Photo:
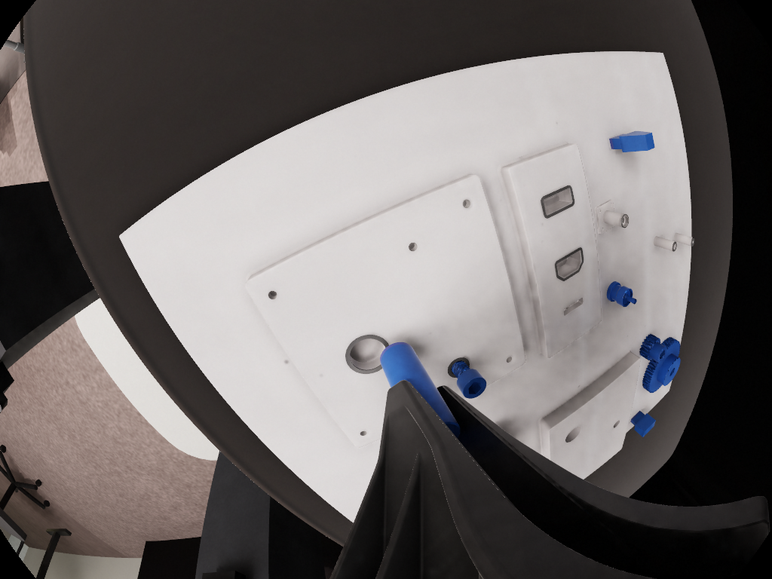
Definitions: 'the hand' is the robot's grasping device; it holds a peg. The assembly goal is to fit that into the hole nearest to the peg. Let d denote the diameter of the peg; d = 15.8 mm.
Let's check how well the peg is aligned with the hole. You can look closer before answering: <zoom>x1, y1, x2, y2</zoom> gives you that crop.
<zoom>310, 260, 450, 400</zoom>
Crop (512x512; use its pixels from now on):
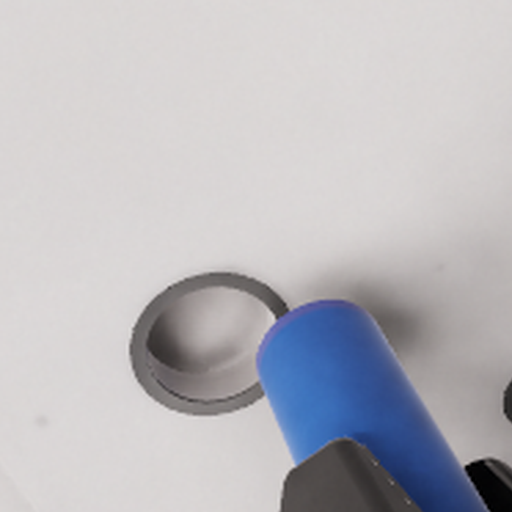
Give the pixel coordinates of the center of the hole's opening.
[213, 346]
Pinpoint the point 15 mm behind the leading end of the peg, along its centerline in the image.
[356, 427]
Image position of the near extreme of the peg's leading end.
[300, 302]
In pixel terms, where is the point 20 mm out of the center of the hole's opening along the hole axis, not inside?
[243, 437]
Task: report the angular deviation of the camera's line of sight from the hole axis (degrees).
32°
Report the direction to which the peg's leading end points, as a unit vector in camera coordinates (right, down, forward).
[-0.25, -0.39, 0.88]
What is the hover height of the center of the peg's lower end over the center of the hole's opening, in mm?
7.1 mm
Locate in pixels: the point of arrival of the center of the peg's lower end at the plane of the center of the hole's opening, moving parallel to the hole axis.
[304, 323]
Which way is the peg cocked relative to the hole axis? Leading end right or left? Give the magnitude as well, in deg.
left, 1°
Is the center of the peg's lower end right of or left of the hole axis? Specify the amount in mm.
right, 11.8 mm
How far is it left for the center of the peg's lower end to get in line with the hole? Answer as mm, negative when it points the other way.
11.8
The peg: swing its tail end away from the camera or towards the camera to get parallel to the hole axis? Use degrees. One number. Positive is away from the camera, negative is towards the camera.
-5
